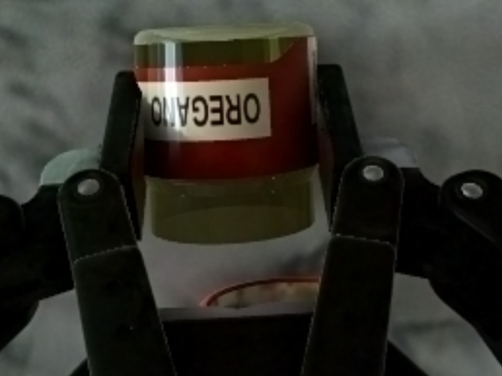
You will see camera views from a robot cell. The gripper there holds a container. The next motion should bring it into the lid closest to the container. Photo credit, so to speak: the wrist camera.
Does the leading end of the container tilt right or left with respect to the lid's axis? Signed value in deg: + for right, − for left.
+1
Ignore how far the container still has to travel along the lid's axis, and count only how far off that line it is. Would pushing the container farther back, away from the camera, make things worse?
No
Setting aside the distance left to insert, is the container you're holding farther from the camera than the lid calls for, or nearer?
Nearer
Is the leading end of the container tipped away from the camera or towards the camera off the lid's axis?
Away
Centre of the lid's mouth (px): (287, 300)
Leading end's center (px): (233, 223)
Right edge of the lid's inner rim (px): (368, 296)
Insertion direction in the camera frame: [0.04, 1.00, -0.04]
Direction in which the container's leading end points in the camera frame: [0.05, 1.00, -0.01]
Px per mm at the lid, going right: 4.0
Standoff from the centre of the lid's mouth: 20 mm
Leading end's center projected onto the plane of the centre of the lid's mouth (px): (236, 307)
